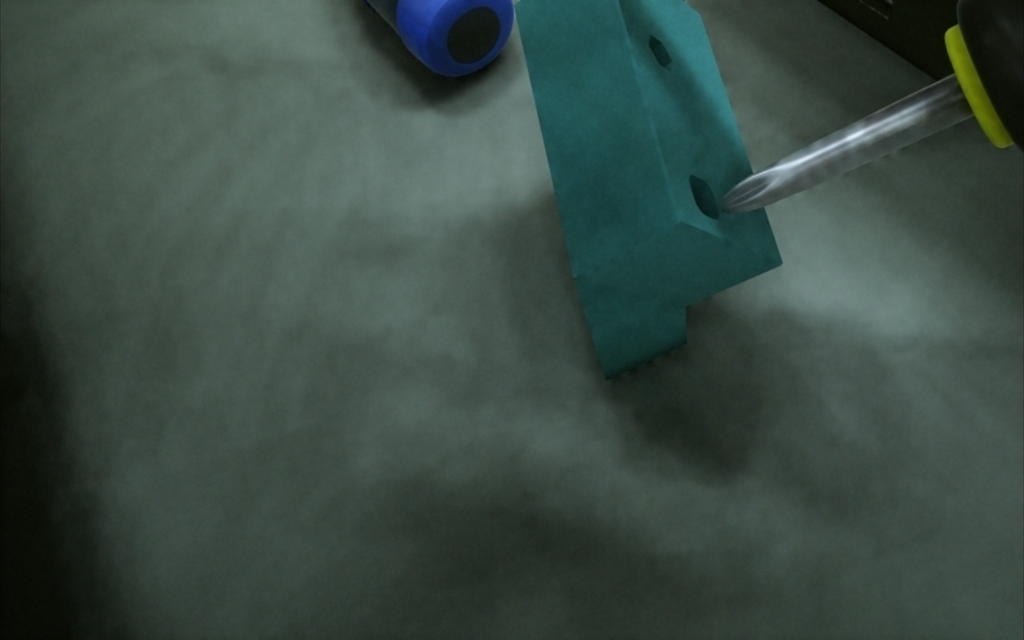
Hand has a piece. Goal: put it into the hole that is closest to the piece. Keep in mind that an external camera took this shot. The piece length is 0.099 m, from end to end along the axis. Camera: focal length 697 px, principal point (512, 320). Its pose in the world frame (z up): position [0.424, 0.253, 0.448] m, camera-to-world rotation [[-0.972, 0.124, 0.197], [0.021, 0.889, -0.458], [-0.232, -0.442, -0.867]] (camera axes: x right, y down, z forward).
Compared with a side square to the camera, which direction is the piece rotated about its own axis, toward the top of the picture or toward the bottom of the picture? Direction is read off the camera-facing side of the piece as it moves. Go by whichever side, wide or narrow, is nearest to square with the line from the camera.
up

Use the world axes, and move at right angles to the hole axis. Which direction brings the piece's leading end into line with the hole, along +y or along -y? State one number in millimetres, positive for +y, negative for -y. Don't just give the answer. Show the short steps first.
Move toward the bottom of the picture ≈ -3.0 mm, along [-0.34, 0.79, -0.51]
Move to the far side ≈ -0.5 mm, along [-0.43, -0.61, -0.66]
y: -3.0 × 0.79 + -0.5 × -0.61 = -2.1 mm
Answer: -2.1

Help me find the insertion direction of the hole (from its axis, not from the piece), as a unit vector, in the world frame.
[0.84, 0.01, -0.55]

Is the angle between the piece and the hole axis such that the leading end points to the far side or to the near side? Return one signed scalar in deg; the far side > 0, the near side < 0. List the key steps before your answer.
If it were straight, the piece would be seen about 70° from end-on
It's seen about 67° from end-on
Its back end leans 70 - 67 = 3° to the near side, so its leading end points to the far side
Answer: 3

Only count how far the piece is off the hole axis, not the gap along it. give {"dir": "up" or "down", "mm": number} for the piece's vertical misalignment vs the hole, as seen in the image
{"dir": "down", "mm": 3.0}

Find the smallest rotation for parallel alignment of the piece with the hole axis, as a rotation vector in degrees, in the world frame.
[2, -1, 3]

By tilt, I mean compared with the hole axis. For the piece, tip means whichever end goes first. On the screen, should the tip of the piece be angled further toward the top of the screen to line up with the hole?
No

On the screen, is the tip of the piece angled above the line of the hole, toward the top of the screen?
Yes

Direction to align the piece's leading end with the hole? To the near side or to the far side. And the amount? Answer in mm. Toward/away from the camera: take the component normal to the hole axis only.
near side, 0.5 mm

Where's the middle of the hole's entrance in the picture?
(704, 197)

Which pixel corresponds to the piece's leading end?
(723, 207)

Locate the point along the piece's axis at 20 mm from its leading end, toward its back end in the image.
(843, 150)

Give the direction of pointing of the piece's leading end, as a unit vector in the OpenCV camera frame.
[-0.68, 0.31, 0.67]

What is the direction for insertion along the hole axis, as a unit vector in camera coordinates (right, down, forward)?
[-0.69, 0.35, 0.63]

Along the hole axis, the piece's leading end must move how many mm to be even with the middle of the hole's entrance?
1.9 mm

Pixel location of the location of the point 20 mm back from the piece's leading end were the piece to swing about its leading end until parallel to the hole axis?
(842, 145)

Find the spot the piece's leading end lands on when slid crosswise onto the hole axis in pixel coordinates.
(714, 192)

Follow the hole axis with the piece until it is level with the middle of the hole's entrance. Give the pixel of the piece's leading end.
(713, 212)
